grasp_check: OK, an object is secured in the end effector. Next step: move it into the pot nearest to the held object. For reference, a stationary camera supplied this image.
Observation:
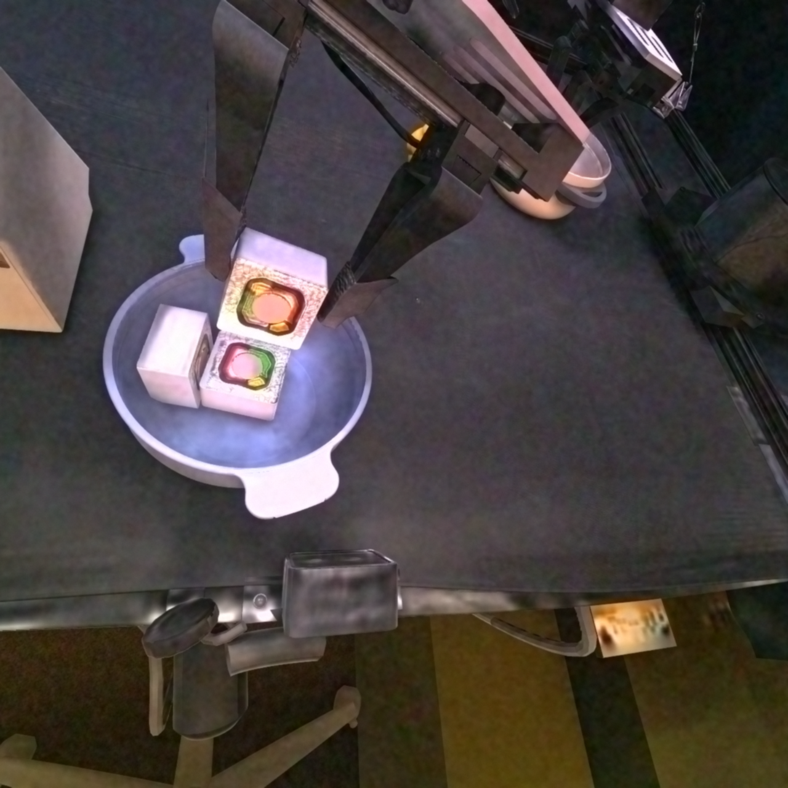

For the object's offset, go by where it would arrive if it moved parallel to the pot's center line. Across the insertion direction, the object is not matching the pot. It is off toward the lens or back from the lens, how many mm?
Back from the lens, 9.6 mm.
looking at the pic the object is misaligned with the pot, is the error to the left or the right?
to the right
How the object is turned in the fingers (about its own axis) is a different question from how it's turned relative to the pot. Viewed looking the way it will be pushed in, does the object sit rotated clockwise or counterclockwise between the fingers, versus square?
counterclockwise
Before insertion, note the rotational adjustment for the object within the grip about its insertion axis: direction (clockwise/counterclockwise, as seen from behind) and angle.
Clockwise, 4.8°
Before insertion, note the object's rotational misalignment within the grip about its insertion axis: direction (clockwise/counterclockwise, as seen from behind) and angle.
Counterclockwise, 4.8°
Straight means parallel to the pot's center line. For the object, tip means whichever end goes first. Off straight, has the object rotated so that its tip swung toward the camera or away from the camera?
Toward the camera
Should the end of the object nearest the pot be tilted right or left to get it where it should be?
right
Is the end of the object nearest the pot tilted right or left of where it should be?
left
